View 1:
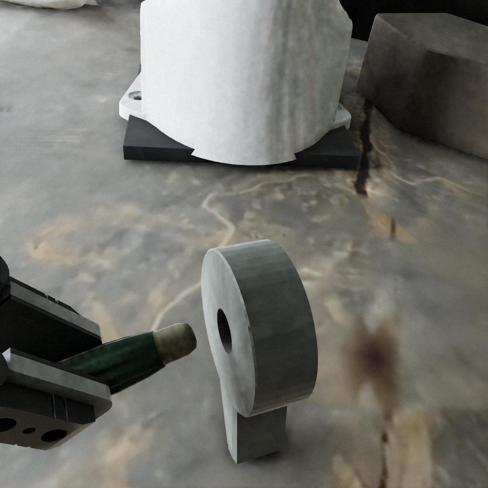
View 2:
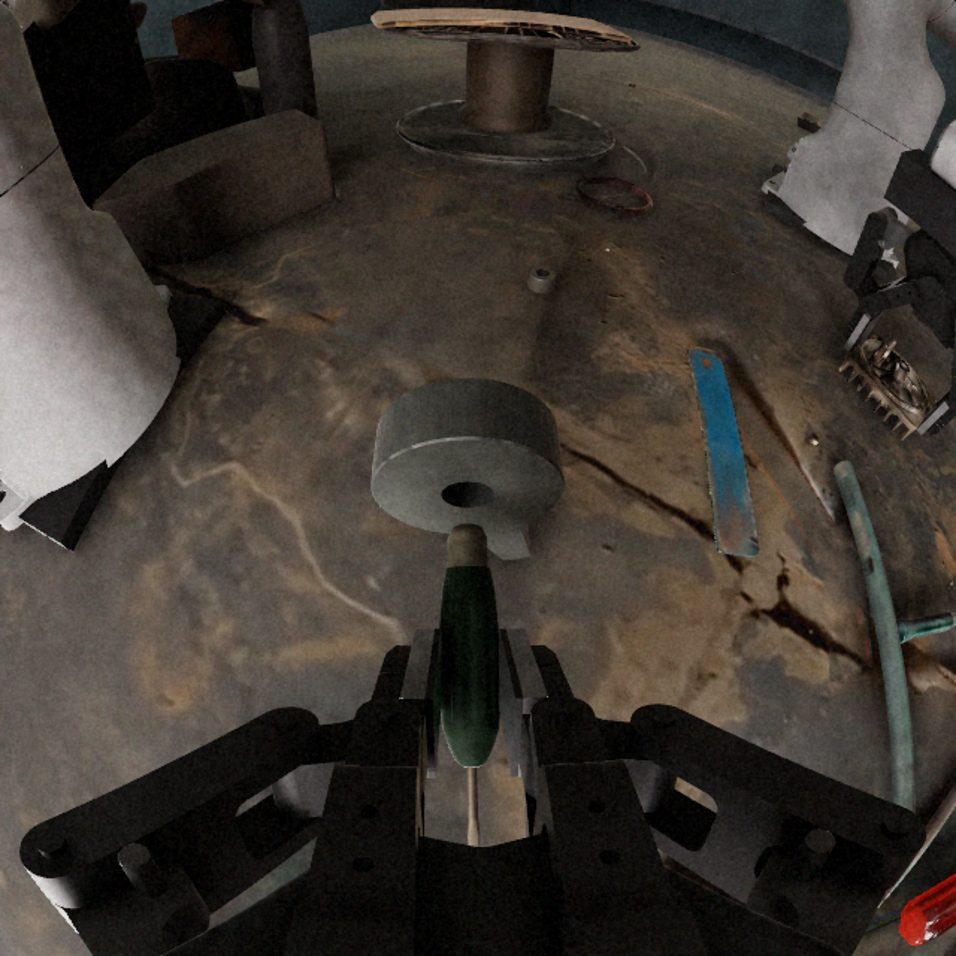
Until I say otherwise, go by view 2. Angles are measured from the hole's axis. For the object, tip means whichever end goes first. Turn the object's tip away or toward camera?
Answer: away

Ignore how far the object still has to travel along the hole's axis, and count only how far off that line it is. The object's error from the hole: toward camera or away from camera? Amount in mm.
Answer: Toward camera, 1.9 mm.

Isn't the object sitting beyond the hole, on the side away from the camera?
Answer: No
